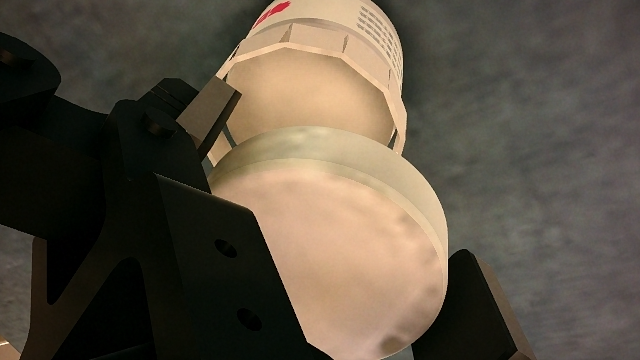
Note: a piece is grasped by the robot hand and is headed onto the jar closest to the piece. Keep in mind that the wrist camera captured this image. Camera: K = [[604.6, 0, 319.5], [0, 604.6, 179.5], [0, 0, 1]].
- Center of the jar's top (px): (300, 141)
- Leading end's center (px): (320, 233)
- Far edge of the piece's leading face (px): (296, 314)
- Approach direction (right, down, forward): [0.14, -0.59, 0.80]
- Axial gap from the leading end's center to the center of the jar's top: 28 mm
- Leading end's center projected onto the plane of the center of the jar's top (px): (336, 160)

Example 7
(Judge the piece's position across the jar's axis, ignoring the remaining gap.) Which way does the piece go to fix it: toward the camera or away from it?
Toward the camera, 3 mm.

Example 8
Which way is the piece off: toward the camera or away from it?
Away from the camera, 3 mm.

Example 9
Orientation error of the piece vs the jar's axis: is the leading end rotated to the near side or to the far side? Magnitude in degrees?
Far side, 1 degree

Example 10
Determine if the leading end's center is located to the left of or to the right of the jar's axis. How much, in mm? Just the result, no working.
Right, 10 mm

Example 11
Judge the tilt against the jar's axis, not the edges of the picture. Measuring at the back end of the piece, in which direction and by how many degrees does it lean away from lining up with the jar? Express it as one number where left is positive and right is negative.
+2°

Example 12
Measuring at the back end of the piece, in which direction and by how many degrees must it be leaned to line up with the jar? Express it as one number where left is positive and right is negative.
-2°
